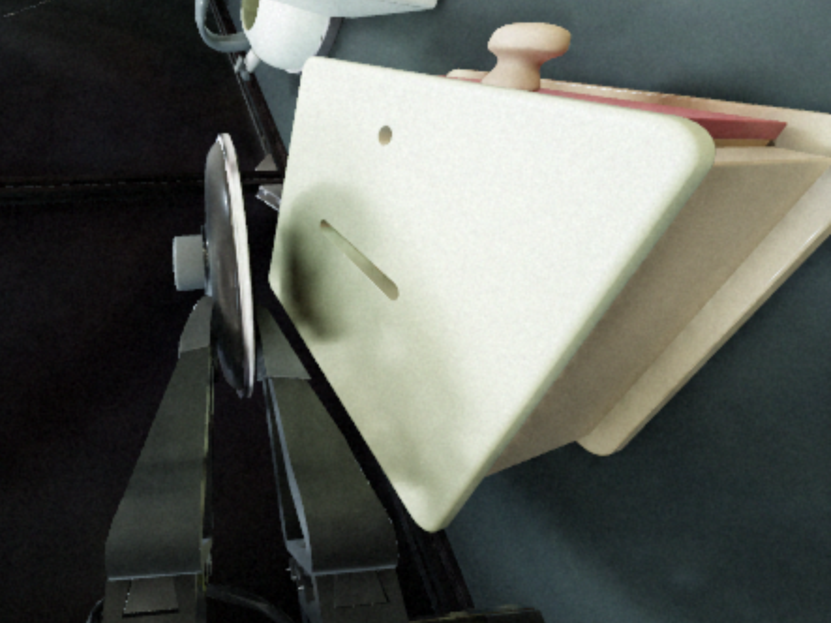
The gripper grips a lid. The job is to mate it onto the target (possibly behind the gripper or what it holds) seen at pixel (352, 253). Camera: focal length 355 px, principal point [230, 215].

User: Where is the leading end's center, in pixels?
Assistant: [237, 259]
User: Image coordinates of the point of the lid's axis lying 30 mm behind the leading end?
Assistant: [176, 264]
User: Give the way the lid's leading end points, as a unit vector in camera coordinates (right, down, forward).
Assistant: [0.99, -0.07, 0.08]
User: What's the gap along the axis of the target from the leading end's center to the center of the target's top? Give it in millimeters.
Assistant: 43.3 mm
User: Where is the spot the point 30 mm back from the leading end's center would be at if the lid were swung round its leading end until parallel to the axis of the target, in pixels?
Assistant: [176, 266]
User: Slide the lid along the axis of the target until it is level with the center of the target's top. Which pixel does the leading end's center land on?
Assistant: [315, 251]
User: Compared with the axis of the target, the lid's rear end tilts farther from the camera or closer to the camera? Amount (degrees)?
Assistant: farther, 12°
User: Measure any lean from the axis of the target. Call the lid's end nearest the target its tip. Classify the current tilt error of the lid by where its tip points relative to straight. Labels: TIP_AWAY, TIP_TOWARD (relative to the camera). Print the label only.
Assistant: TIP_TOWARD
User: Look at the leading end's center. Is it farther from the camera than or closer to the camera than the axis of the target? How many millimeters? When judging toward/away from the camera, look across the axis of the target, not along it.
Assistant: farther, 32.0 mm
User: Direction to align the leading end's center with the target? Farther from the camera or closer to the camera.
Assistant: closer
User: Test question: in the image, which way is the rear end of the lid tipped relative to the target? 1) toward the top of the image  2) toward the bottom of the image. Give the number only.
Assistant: 1
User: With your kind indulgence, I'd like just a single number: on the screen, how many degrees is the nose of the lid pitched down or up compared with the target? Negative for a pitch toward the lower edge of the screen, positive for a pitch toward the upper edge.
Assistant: -2°
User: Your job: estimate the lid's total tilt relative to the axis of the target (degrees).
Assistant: 12°
